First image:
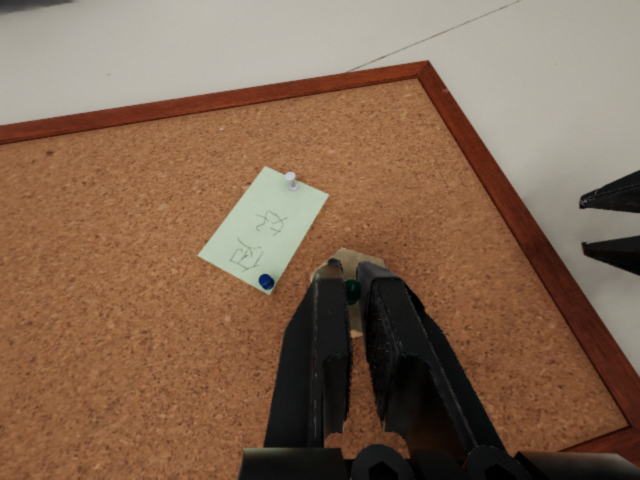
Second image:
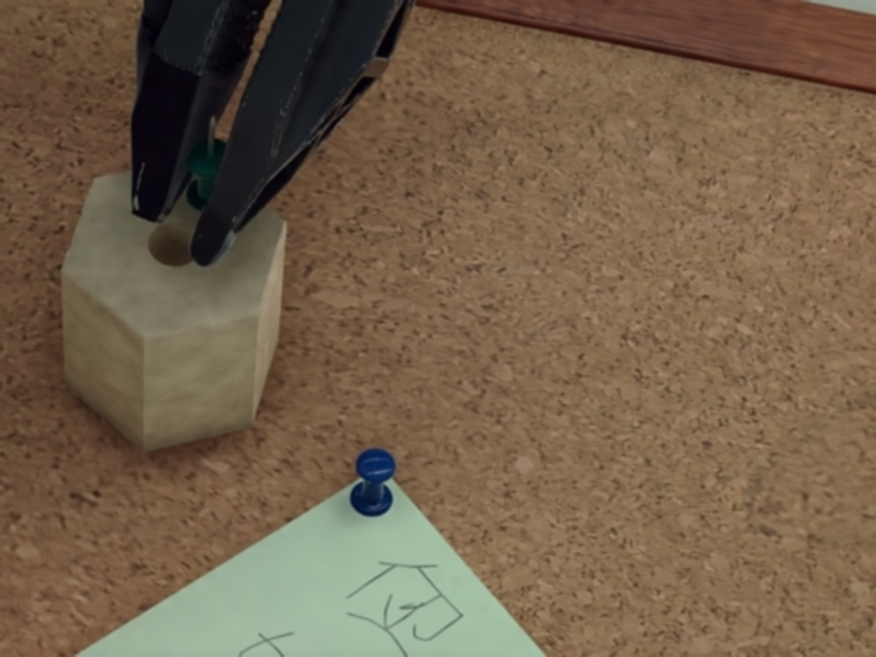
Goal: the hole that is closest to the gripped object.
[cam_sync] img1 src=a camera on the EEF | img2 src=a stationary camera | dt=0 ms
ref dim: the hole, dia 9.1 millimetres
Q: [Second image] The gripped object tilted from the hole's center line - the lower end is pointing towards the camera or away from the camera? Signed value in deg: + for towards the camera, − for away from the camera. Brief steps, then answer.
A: If it were straight, the gripped object would be seen about 36° from end-on
It's seen about 34° from end-on
Its rear end leans 36 - 34 = 2° towards the camera, so its lower end points away from the camera
Answer: -2
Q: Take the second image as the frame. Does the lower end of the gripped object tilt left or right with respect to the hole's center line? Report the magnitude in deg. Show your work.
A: Lower end at [206, 198]
20 mm back along its center line: [212, 130]
If it were straight, that would be at [209, 127]
The difference has a component of 3.0 px right
At about 6.17 px/mm, that's 3.0 / 6.17 = 0.5 mm
Its rear end leans asin(0.5 / 20) = 1° that way, so its lower end points left
Answer: left, 1 degree
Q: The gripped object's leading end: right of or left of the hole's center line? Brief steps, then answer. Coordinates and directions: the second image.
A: Lower end at [206, 198], hole at [174, 244]
Gap along the axis ≈ 8.2 mm
Pushed straight in, it lands at [205, 227]
Its miss has a component of 30.3 px right
Scale that way ≈ 5.91 px/mm
Offset = 30.3 / 5.91 = 5.1 mm
Answer: right
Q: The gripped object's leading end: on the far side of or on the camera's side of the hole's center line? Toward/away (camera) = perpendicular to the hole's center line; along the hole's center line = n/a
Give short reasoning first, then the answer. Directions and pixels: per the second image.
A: The second image: lower end at [206, 198], hole at [174, 244]
The first image: lower end at [348, 297], hole at [352, 287]
Let g be the gap along the axis, d the offset away from the second image's camera, and s the offset to the right in the second image
s ≈ 5.1 mm
In the second image it looks 7.8 mm out along the axis: 0.57 g + 0.82 d - 0.01 s = 7.8
In the first image it looks -4.0 mm out along the axis: 0.26 g - 0.49 d - 0.83 s = -4.0
Solving: g = 8.2 mm, d = 3.9 mm
Answer: far side
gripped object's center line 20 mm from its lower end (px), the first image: [354, 284]
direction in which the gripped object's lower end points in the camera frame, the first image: [0.02, 0.41, 0.91]
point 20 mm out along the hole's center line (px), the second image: [176, 174]
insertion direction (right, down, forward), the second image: [-0.08, 0.55, 0.83]
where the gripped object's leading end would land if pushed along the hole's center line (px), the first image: [346, 300]
